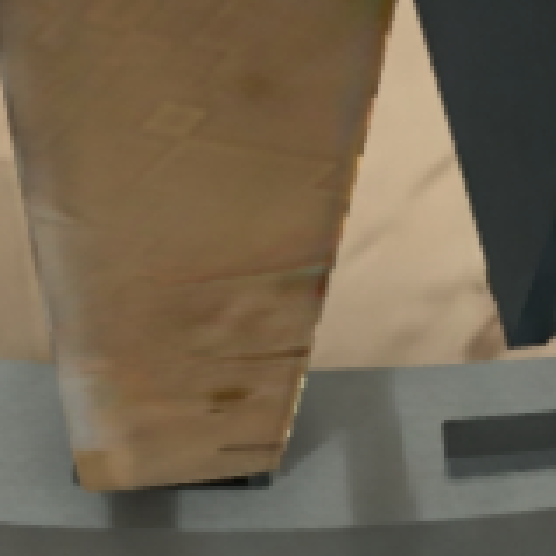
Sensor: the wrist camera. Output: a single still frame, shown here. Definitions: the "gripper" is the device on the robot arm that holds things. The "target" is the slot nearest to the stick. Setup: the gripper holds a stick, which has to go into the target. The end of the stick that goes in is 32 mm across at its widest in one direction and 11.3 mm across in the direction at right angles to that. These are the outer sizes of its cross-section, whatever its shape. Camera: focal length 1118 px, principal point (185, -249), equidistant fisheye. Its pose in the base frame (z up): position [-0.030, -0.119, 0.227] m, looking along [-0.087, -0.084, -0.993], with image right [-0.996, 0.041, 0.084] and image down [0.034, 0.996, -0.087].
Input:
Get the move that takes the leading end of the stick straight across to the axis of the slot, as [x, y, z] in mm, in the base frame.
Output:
[0.3, -1.0, -1.4]

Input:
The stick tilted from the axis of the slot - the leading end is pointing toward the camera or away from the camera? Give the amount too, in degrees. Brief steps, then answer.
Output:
Leading end at (177, 452)
50 mm back along its center line: (179, 335)
If it were straight, that would be at (215, 296)
The difference has a component of 43.5 px toward the camera
At about 6.46 px/mm, that's 43.5 / 6.46 = 6.7 mm
Its tail end leans asin(6.7 / 50) = 8° that way, so its leading end points away from the camera
Answer: away, 8°

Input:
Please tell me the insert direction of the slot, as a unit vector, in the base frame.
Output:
[0.09, 0.82, -0.57]

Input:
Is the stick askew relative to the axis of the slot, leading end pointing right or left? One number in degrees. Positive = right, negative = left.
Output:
4

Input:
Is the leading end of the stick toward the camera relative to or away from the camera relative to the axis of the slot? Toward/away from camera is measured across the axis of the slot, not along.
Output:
toward

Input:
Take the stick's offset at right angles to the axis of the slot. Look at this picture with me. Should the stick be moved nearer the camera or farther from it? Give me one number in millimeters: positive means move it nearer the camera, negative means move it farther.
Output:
-1.5 mm

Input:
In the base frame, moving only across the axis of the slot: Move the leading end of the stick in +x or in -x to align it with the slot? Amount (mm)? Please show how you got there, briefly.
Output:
Move right ≈ -0.8 mm, along [-0.95, 0.24, 0.19]
Move away from the camera ≈ 1.5 mm, along [-0.29, -0.53, -0.80]
x: -0.8 × -0.95 + 1.5 × -0.29 = 0.3 mm
Answer: +x, 0.3 mm

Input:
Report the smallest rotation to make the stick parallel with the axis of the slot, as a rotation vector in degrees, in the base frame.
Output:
[6, -4, -4]

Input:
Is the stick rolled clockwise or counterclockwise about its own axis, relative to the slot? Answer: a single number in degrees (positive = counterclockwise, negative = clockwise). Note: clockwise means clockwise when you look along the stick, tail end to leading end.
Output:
7

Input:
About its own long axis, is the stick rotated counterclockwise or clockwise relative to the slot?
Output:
counterclockwise
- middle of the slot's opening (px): (171, 456)
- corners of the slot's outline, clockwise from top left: (73, 422), (265, 426), (271, 488), (71, 484)
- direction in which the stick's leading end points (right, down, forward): [-0.01, 0.80, 0.59]
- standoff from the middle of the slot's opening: 5.5 mm
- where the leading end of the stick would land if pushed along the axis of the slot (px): (174, 465)
